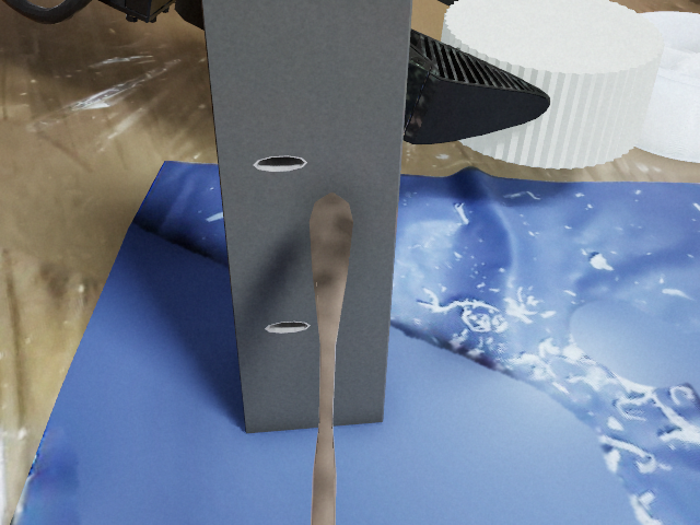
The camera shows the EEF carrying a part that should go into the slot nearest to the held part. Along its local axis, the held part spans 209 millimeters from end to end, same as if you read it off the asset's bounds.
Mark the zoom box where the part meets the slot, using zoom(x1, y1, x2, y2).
zoom(180, 100, 420, 340)
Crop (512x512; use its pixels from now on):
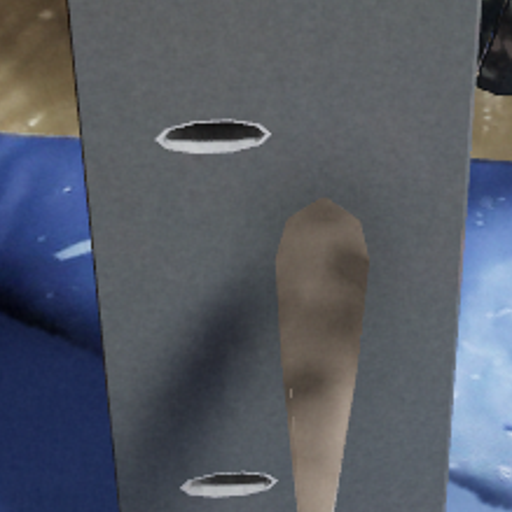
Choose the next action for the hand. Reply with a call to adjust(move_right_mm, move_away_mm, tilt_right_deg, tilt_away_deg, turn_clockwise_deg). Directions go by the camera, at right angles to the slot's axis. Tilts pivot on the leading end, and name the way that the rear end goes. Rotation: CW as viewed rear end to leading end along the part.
adjust(-10.7, -2.9, 7, -7, 0)
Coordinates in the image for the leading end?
(323, 200)
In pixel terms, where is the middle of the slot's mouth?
(213, 136)
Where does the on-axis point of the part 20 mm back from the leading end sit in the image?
(320, 338)
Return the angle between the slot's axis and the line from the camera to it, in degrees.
33
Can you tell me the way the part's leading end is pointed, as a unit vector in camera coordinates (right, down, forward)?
[0.00, -0.74, 0.68]
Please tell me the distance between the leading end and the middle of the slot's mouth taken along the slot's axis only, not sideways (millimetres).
10.6
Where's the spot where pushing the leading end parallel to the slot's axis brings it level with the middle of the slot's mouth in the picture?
(314, 145)
